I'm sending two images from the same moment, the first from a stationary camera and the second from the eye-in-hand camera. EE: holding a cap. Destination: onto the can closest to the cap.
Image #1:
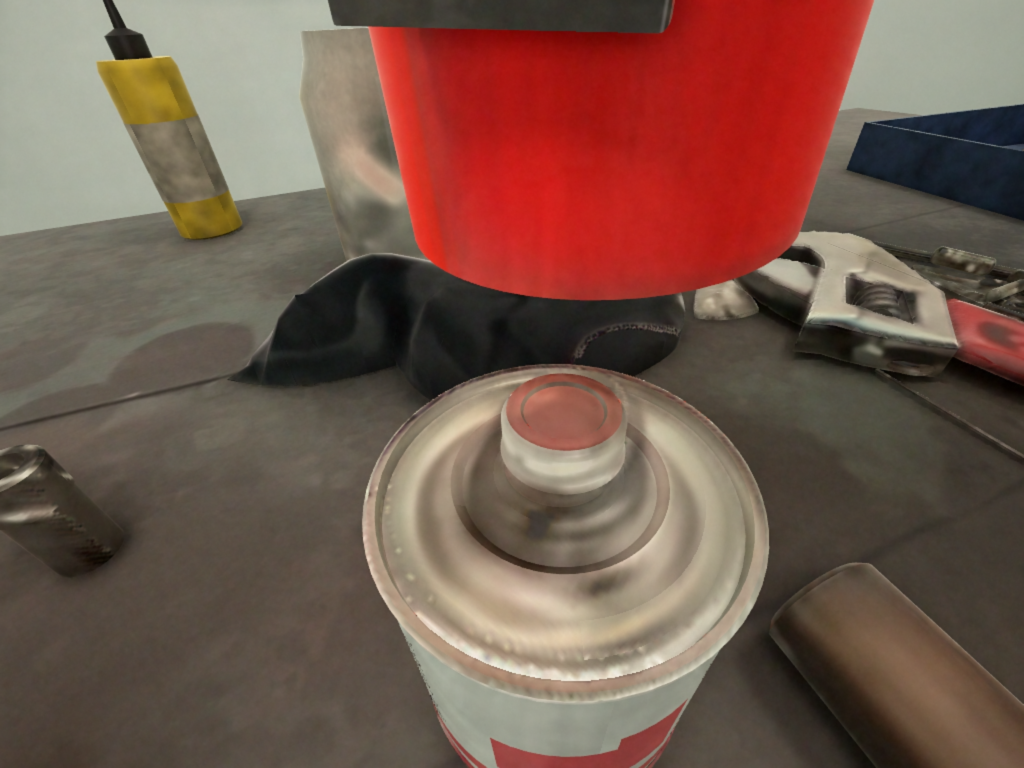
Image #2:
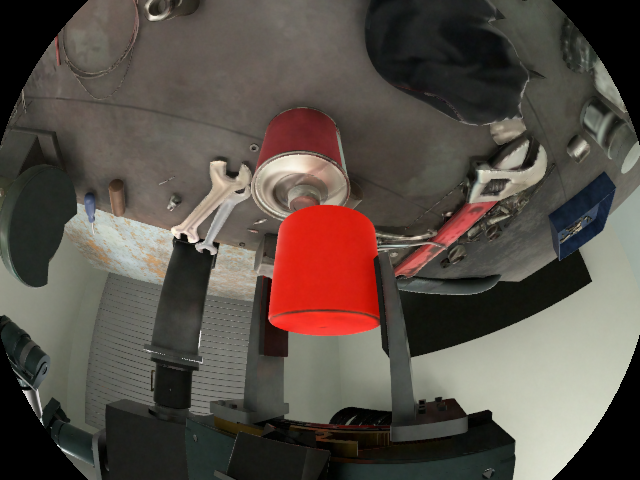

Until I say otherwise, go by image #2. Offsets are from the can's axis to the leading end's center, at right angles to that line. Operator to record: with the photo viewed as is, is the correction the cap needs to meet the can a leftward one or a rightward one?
Leftward

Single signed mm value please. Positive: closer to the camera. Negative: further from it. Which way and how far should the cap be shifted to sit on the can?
-4.8

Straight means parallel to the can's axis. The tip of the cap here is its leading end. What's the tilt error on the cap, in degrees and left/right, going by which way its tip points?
3° right

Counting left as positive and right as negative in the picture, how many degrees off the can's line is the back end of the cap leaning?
3°

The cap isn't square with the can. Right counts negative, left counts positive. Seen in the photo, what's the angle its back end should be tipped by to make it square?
-3°
